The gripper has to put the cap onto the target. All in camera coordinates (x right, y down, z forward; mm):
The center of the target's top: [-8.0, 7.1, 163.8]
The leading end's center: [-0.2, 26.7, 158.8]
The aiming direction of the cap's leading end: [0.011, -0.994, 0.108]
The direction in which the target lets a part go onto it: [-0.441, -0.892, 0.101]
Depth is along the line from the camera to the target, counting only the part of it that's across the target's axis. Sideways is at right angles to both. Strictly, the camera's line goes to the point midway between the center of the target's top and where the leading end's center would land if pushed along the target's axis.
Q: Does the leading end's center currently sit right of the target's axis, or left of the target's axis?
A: left
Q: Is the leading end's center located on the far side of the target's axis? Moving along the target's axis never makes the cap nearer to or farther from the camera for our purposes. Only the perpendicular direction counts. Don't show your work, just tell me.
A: no
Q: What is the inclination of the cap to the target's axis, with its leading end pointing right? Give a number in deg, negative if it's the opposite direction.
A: 27
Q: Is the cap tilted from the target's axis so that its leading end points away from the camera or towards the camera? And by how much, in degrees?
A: 1° towards
